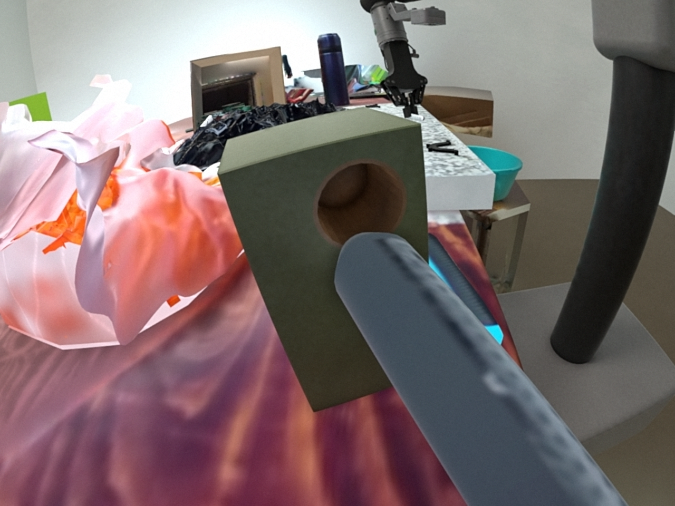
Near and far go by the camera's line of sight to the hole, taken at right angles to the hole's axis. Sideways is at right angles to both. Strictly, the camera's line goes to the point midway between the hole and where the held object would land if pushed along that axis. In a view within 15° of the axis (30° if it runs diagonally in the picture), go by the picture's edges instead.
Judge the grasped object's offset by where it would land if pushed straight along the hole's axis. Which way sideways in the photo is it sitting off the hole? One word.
left
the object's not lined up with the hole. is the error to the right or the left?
to the left
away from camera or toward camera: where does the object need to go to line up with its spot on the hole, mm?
toward camera, 10.8 mm
